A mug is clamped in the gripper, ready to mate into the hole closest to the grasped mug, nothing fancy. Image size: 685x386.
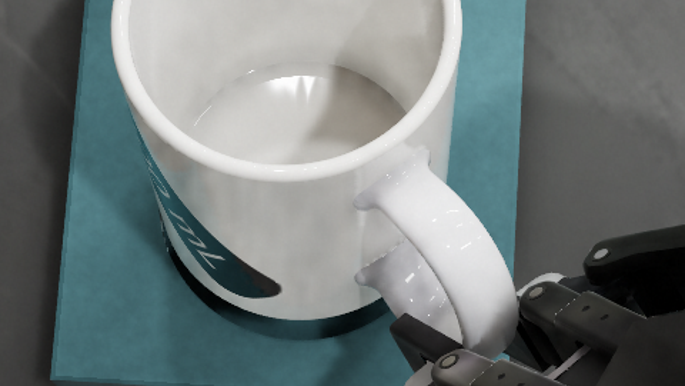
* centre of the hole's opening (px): [301, 199]
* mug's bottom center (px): [302, 187]
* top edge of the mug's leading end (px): [305, 59]
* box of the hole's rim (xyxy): [159, 63, 442, 339]
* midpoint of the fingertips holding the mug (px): [442, 327]
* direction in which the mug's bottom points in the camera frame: [-0.02, 0.38, 0.92]

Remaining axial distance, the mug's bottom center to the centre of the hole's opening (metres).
Can't tell exactly when looking along the axis: about 0.0000 to 0.0260 m. A look from the side would settle it.
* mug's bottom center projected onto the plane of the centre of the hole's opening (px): [302, 196]
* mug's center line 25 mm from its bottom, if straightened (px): [302, 168]

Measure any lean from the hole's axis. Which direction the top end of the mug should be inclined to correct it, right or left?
It should be inclined to the right.

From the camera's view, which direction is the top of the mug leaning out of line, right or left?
Left

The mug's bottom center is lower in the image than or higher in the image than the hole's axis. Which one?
higher

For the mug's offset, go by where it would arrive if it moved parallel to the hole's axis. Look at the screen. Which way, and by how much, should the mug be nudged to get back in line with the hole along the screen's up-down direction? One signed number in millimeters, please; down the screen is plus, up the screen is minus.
+0.9 mm

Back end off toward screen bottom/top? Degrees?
Toward screen top, 11°

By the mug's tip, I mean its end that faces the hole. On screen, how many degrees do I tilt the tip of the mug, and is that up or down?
11°, up
